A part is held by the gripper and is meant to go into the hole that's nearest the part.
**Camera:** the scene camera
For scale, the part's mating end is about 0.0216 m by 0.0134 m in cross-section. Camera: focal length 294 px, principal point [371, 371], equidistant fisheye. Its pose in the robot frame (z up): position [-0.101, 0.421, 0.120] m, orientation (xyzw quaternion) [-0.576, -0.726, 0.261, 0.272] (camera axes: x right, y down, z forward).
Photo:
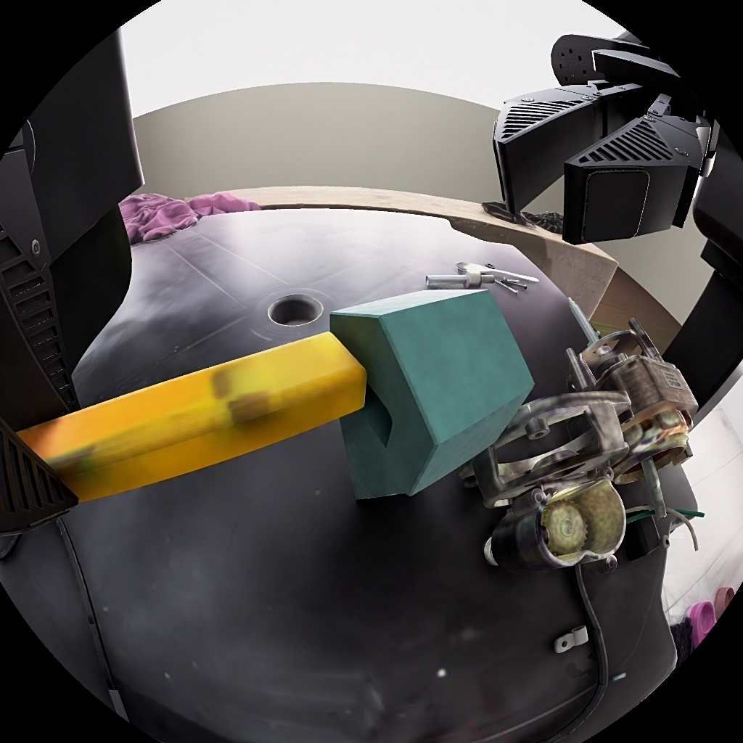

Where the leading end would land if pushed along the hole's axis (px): [355, 363]
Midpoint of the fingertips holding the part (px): [45, 464]
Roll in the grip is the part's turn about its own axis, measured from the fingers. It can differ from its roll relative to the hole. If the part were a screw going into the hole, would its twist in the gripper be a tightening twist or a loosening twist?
It would be a loosening twist of 7.0 degrees.
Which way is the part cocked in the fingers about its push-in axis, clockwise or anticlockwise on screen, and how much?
anticlockwise, 7.0°
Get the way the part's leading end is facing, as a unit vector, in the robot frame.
[-0.64, 0.77, -0.02]
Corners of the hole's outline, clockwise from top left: [349, 358], [394, 417], [386, 448], [347, 392]
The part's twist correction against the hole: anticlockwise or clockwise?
The twist correction is clockwise.
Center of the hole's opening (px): [367, 403]
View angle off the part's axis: 69.4°
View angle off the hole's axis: 68.7°
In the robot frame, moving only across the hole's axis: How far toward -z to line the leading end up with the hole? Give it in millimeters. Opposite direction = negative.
8.3
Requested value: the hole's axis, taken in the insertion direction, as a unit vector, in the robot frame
[-0.66, 0.75, 0.00]
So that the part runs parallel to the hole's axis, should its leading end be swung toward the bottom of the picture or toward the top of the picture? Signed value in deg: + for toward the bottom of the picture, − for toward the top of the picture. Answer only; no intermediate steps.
-2.1
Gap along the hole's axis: 1.7 mm
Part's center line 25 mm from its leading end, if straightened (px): [260, 396]
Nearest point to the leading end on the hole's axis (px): [362, 405]
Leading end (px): [350, 365]
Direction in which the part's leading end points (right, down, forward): [0.87, -0.27, 0.41]
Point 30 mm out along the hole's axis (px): [264, 443]
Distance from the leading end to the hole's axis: 11.5 mm
